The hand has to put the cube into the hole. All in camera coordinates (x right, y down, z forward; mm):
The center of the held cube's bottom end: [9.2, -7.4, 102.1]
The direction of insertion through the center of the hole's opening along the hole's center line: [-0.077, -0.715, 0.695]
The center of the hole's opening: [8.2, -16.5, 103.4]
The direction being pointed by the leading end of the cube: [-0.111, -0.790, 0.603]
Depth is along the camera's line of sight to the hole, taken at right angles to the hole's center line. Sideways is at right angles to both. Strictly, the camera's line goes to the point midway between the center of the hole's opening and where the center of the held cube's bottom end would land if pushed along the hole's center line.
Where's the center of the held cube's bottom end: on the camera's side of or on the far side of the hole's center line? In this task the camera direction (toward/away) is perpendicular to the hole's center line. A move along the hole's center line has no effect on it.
far side

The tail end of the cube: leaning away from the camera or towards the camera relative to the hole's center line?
away

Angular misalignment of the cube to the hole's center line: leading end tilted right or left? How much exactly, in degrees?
0°
